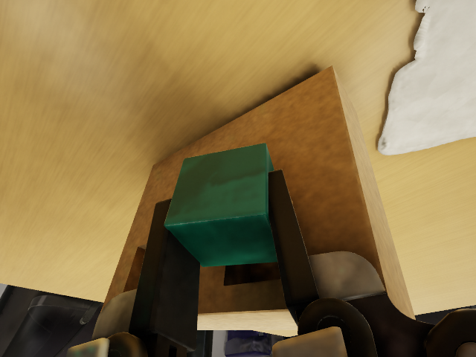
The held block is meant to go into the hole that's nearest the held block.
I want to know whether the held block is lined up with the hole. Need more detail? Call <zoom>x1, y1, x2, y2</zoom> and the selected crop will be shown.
<zoom>170, 120, 360, 310</zoom>
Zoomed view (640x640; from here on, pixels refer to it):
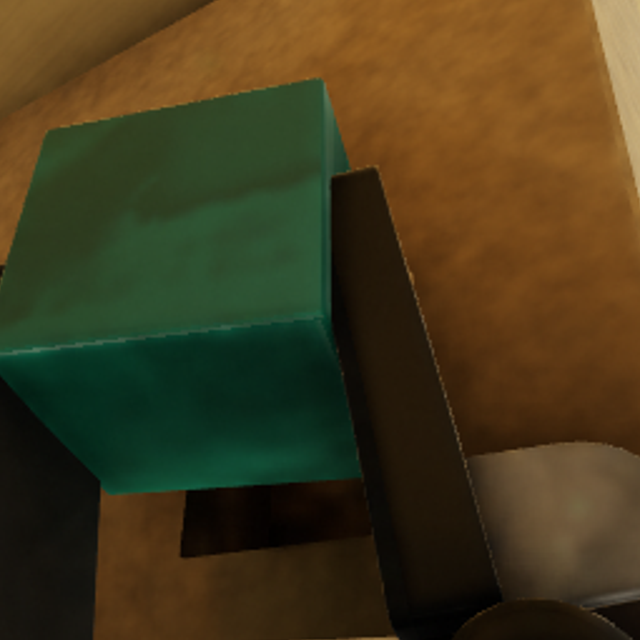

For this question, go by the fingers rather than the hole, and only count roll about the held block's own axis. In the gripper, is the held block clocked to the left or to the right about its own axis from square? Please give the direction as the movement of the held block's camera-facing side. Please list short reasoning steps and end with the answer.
Across its leading end, its midline runs from [126, 381] to [383, 354]
Square in the fingers, that would run from [124, 396] to [380, 338]
So it's rolled about 8° to the left
=> left

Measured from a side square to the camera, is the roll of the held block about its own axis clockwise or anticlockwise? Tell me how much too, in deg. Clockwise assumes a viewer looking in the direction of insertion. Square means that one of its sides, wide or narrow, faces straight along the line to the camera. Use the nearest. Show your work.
Across its leading end, its midline runs from [126, 381] to [383, 354]
Square to the camera, that would run from [131, 434] to [365, 303]
So it's rolled about 28° clockwise
=> clockwise, 28°

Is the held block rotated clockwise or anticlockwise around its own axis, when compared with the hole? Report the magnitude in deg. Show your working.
Across its leading end, its midline runs from [126, 381] to [383, 354]
Matched to the hole, that would run from [127, 374] to [383, 361]
So it's rolled about 3° anticlockwise
=> anticlockwise, 3°

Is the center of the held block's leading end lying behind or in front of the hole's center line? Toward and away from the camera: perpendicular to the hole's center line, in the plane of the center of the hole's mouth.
behind

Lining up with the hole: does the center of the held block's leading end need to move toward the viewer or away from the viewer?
toward

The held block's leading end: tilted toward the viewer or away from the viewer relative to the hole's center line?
away

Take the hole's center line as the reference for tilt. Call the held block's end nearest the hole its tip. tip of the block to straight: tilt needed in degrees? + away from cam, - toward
-13°

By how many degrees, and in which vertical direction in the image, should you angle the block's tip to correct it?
16° up

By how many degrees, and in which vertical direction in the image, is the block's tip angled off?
16° down

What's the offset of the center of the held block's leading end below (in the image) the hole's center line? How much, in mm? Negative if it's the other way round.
-1.4

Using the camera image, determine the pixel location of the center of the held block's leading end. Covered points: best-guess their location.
[249, 368]

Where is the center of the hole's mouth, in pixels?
[296, 414]

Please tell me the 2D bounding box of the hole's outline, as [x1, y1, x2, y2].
[178, 269, 424, 559]

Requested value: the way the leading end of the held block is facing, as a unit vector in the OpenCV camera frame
[0.30, 0.66, 0.69]

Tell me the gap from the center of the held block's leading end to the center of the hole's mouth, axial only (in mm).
7.2 mm

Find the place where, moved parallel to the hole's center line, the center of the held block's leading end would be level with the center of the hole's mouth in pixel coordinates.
[287, 393]
